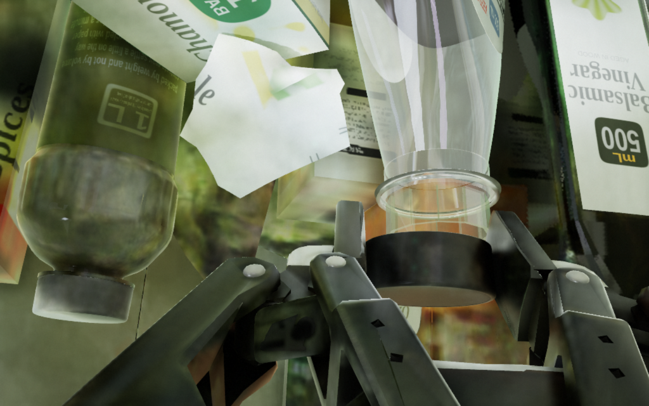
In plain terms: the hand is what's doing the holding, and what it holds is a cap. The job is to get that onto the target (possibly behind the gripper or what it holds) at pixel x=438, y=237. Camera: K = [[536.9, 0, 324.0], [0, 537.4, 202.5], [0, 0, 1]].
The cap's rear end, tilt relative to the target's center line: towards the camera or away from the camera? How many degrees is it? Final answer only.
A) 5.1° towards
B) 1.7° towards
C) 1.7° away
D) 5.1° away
C

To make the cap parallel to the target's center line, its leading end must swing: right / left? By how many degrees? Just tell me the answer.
left, 0.6°

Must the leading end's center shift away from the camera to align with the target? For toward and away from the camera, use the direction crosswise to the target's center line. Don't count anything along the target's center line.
yes

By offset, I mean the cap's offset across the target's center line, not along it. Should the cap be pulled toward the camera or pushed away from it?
pushed
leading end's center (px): [425, 247]
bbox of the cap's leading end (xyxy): [361, 230, 491, 260]
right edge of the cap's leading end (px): [491, 246]
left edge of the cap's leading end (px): [362, 247]
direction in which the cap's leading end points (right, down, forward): [0.04, -0.95, 0.31]
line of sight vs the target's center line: 73.4°
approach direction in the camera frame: [0.04, -0.94, 0.34]
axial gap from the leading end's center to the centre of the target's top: 6.3 mm
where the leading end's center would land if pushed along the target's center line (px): [424, 227]
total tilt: 1.8°
